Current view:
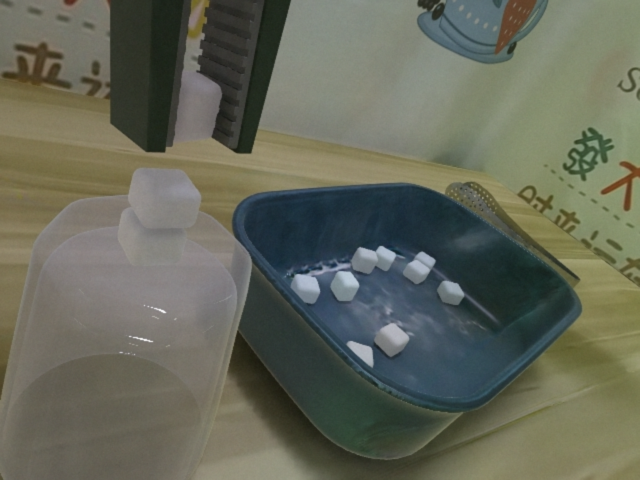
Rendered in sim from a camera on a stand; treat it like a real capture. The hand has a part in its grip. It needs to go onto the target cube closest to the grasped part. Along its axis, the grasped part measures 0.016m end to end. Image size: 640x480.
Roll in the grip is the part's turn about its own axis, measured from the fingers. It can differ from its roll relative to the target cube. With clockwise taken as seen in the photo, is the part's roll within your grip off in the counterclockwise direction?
Yes
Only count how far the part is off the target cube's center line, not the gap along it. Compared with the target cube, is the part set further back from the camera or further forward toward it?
Further back
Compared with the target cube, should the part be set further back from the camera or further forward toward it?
Further forward
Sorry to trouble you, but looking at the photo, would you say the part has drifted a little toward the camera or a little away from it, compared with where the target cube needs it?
away
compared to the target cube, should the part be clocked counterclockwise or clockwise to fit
clockwise
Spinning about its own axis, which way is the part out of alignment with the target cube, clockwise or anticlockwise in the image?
It's out anticlockwise.
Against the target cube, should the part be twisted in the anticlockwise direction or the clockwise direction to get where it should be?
clockwise
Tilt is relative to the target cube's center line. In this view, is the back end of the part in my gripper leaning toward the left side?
Yes
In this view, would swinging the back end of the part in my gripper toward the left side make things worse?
Yes
